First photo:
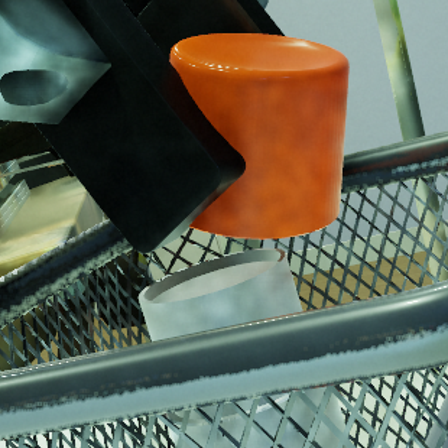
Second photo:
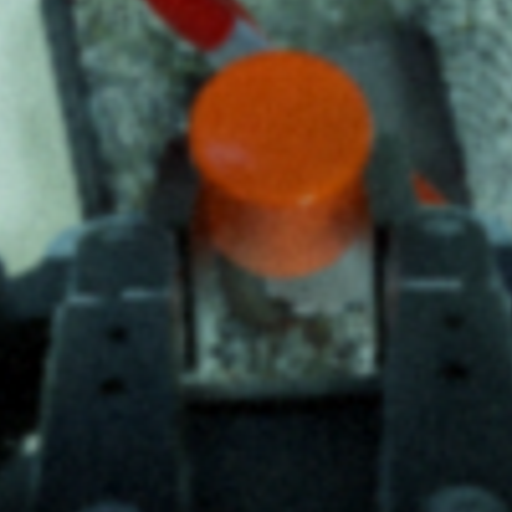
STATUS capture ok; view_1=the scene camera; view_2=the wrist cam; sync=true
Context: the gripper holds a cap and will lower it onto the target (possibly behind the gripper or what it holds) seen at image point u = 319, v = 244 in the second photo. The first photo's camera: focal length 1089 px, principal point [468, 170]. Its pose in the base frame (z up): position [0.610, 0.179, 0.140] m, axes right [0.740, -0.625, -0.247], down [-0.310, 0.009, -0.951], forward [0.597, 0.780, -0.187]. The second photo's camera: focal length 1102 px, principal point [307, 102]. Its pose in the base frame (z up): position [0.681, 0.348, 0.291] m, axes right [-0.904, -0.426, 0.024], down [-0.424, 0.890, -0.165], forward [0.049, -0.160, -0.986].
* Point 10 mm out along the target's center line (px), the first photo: [194, 214]
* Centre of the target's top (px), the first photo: [212, 273]
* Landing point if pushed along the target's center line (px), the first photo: [268, 256]

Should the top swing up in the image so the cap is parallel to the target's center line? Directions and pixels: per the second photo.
No

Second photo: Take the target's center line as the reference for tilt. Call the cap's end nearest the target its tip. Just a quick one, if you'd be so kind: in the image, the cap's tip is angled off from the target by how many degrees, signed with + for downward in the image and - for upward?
+22°
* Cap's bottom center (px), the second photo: [284, 200]

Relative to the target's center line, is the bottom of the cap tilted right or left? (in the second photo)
Right

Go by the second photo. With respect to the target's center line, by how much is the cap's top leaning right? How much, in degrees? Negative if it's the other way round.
-2
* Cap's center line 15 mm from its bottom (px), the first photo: [258, 115]
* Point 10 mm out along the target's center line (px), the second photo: [321, 242]
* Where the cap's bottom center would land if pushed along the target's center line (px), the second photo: [283, 204]
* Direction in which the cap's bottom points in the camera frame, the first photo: [-0.11, 0.94, 0.32]

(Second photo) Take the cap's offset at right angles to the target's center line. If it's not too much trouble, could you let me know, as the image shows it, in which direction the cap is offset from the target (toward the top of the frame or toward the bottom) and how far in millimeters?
Toward the top of the frame, 6.8 mm

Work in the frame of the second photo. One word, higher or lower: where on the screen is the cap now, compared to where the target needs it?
higher
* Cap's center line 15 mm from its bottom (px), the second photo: [281, 157]

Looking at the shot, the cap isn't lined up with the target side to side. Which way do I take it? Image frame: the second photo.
Right

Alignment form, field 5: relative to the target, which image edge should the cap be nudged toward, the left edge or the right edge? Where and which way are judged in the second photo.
Right edge
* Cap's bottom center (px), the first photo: [253, 206]
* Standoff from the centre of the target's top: 8.4 mm
